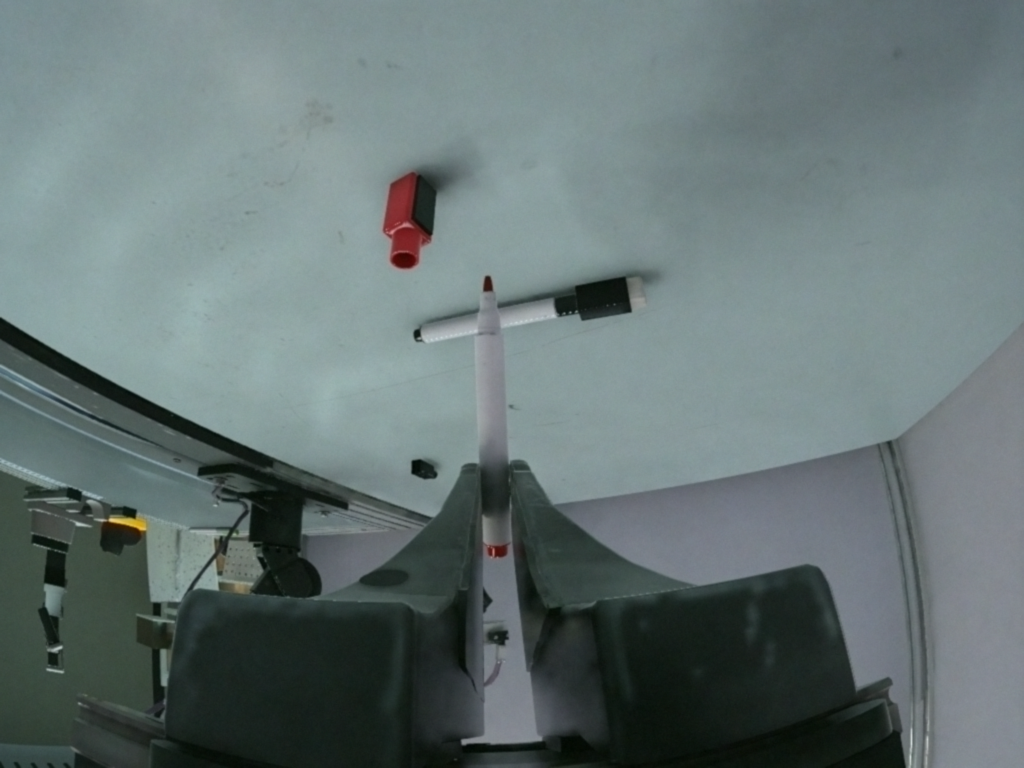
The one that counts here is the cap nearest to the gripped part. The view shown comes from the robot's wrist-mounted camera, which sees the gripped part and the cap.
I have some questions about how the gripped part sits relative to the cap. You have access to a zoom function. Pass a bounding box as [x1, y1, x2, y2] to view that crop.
[330, 170, 610, 450]
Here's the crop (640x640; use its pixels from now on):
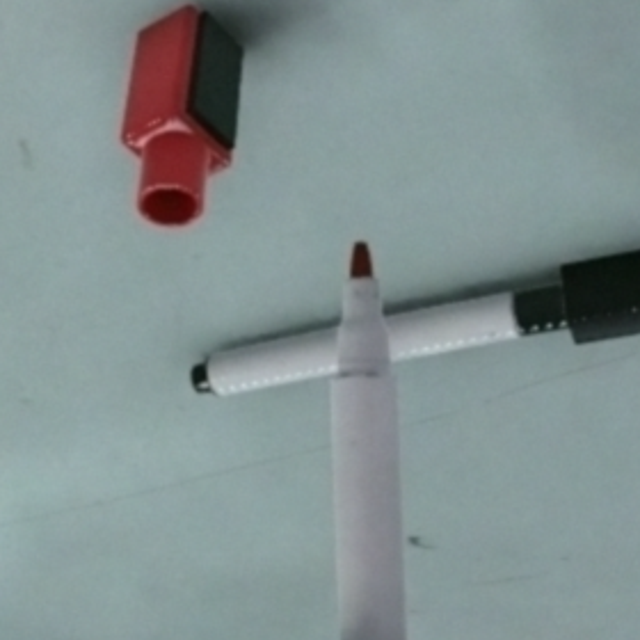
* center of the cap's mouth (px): (169, 206)
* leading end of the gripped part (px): (360, 241)
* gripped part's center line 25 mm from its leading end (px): (366, 428)
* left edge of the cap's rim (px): (142, 206)
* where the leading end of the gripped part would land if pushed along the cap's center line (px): (360, 220)
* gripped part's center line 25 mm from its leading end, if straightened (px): (365, 402)
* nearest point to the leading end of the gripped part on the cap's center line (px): (167, 227)

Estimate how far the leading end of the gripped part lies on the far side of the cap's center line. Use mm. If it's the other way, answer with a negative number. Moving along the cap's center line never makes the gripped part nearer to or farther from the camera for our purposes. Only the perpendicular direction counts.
1.8

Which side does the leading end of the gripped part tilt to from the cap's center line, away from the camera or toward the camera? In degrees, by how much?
30° toward

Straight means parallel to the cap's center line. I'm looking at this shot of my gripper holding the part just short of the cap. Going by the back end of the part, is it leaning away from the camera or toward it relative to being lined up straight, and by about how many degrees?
Away from the camera, 30°

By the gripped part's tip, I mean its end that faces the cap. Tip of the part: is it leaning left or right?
Left.

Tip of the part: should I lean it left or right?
Right.

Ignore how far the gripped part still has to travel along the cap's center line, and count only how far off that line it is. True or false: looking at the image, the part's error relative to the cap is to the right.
True

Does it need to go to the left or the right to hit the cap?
left
